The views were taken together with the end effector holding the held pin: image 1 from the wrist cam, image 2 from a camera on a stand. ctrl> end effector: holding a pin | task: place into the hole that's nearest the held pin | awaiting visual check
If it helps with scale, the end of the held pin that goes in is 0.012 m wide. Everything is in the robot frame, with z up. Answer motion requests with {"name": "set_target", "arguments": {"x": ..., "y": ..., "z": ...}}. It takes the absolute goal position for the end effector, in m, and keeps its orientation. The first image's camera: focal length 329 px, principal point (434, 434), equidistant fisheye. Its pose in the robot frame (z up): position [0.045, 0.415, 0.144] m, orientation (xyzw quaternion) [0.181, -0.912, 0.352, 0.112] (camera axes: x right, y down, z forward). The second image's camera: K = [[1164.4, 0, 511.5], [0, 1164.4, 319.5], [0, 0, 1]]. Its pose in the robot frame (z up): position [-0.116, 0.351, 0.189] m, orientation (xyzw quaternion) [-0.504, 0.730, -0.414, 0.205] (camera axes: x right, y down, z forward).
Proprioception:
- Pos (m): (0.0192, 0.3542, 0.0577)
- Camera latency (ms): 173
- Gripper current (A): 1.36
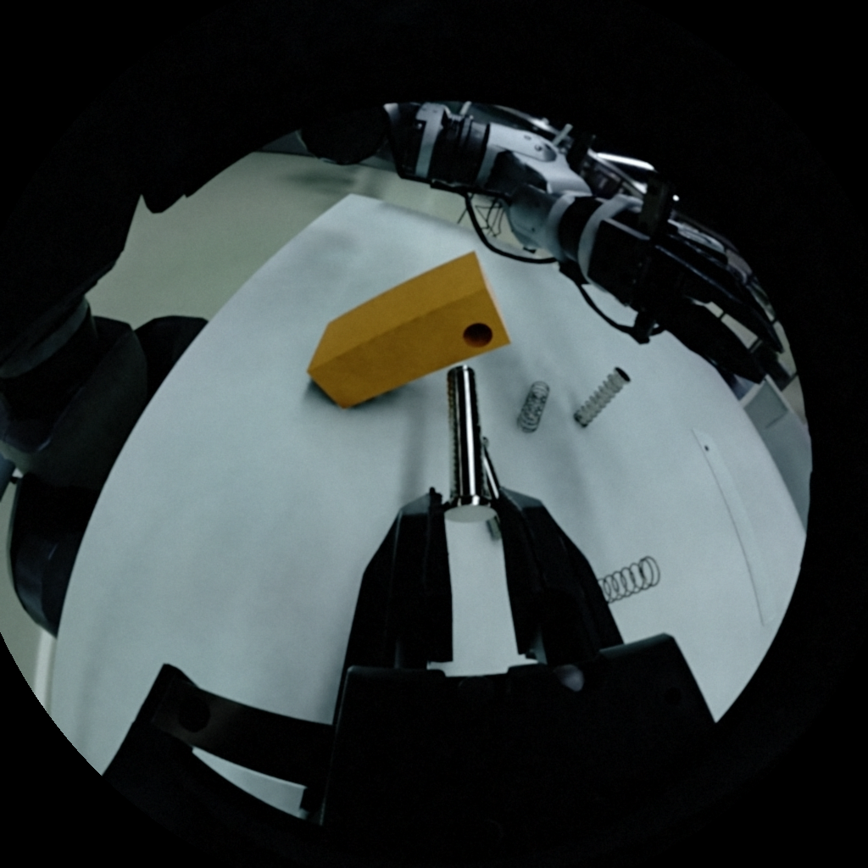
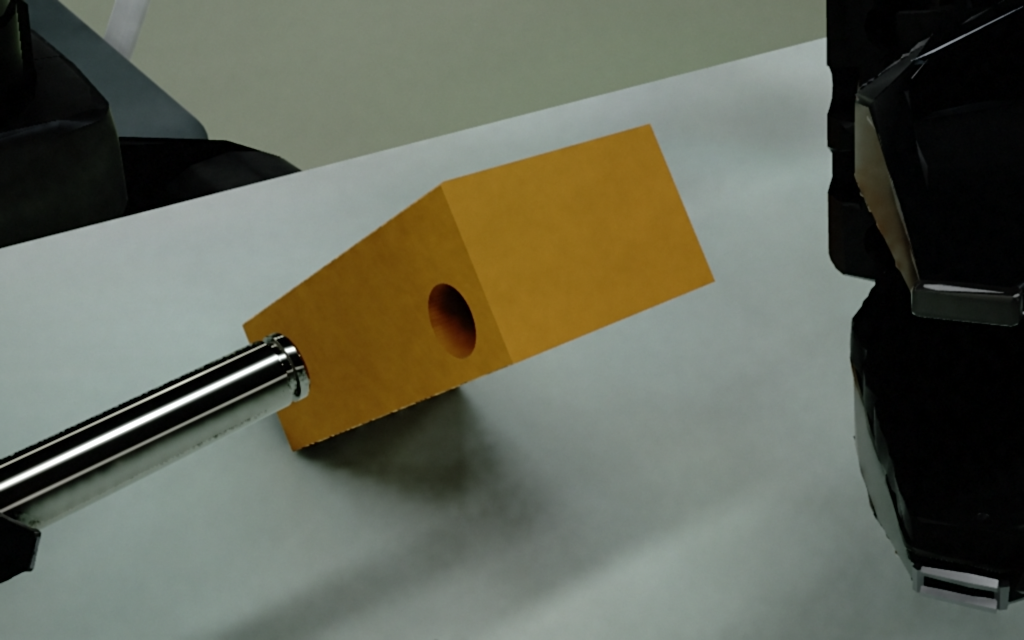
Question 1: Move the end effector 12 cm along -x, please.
{"name": "set_target", "arguments": {"x": -0.1008, "y": 0.3542, "z": 0.0577}}

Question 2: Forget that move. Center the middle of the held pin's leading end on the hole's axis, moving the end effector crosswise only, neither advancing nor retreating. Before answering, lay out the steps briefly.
Now at (0.0192, 0.3542, 0.0577)
Move by (-0.0080, -0.0022, 0.0043)
x: 0.0192 - 0.0080 = 0.0112
y: 0.3542 - 0.0022 = 0.3520
z: 0.0577 + 0.0043 = 0.0620
So: {"name": "set_target", "arguments": {"x": 0.0112, "y": 0.3520, "z": 0.0620}}

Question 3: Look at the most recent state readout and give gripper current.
1.36 A
